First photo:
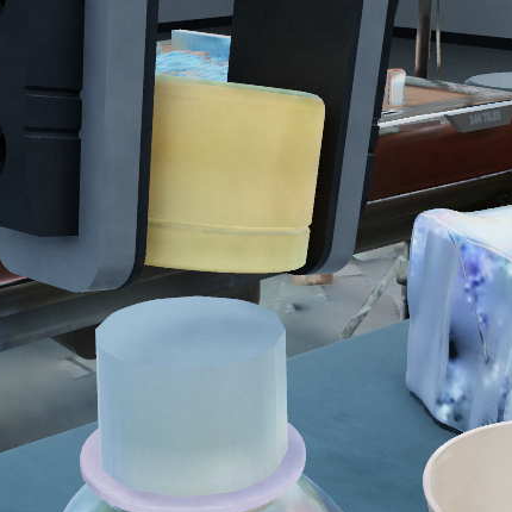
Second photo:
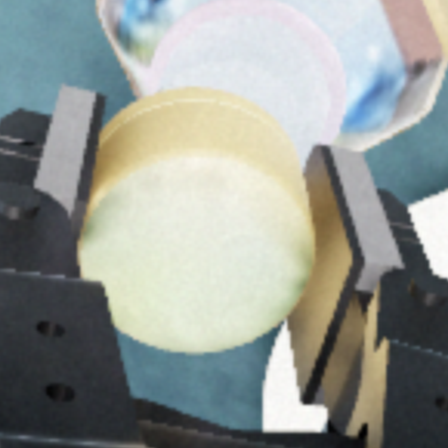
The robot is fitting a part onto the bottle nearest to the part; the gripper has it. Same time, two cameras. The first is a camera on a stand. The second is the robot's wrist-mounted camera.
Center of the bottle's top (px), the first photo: (189, 329)
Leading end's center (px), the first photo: (184, 251)
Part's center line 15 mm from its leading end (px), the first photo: (195, 132)
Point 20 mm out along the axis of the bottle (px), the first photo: (183, 187)
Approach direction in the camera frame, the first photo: [0.02, 0.87, 0.49]
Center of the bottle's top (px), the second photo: (227, 141)
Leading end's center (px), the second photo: (193, 186)
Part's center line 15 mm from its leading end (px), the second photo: (195, 236)
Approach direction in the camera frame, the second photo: [0.23, -0.27, 0.94]
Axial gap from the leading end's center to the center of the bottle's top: 12 mm
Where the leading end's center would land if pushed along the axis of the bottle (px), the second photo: (208, 151)
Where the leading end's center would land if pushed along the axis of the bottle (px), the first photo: (188, 338)
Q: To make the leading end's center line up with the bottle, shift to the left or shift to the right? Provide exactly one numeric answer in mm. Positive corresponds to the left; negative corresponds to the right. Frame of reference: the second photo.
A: -2
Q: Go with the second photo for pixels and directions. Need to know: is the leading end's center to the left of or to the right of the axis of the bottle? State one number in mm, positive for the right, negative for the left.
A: -2
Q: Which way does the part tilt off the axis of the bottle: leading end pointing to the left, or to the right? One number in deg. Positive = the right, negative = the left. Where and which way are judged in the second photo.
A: -12
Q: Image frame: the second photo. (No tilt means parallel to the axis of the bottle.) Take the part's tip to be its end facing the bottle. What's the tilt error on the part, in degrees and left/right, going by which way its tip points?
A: 12° left
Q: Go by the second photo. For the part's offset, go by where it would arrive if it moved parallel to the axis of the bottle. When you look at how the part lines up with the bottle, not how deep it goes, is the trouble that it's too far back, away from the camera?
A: Yes
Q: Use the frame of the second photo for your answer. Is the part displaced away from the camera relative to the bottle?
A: Yes
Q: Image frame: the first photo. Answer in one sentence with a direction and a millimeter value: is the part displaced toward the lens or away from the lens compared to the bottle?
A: It is displaced 4 mm toward the lens.
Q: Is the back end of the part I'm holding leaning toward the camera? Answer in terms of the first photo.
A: No.
